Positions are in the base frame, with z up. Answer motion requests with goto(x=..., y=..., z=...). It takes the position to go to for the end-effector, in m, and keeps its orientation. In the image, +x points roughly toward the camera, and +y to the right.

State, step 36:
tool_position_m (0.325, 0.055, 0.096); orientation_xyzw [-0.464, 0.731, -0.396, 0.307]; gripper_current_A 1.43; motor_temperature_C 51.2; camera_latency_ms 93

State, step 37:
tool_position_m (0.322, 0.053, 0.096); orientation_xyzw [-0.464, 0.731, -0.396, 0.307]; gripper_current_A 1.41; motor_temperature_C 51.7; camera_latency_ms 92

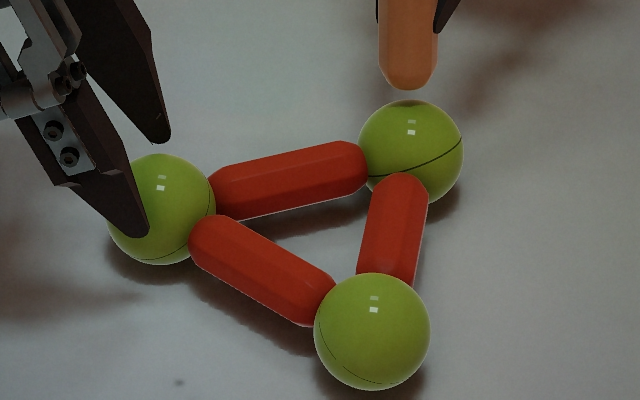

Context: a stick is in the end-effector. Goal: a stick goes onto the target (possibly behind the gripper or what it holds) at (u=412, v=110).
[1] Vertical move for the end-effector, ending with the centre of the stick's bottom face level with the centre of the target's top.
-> goto(x=0.322, y=0.053, z=0.092)
